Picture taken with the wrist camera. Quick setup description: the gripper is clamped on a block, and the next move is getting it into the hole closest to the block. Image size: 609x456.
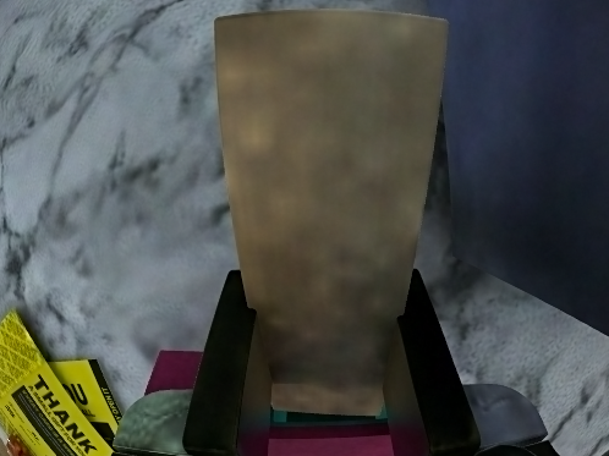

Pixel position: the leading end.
(328, 389)
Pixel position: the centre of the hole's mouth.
(329, 391)
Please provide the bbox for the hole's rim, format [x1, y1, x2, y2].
[273, 362, 388, 422]
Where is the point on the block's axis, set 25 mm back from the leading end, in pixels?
(327, 317)
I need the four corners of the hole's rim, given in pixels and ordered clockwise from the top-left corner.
(277, 365), (379, 362), (388, 418), (273, 422)
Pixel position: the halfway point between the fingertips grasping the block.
(323, 304)
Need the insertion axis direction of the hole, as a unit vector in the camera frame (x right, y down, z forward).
[-0.02, 0.78, 0.62]
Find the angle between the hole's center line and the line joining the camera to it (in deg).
33
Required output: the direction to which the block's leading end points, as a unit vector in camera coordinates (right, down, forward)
[-0.04, 0.78, 0.63]
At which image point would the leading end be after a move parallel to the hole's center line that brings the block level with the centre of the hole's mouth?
(328, 397)
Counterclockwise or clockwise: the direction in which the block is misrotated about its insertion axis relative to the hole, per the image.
clockwise
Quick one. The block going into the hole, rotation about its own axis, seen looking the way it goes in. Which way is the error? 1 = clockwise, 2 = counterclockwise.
1
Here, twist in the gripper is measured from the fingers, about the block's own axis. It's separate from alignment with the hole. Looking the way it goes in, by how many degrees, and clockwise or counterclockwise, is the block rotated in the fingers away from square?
It's rotated 6° clockwise away from square.
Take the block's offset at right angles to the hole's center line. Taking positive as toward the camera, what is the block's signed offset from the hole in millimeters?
+1.8 mm
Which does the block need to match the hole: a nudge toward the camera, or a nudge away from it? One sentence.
It needs a nudge away from the camera.
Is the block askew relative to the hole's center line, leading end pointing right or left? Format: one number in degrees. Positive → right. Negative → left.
-1
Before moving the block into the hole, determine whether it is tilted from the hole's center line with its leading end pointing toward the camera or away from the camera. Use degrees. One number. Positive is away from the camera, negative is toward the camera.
1
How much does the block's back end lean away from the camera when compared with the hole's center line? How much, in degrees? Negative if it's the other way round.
-1
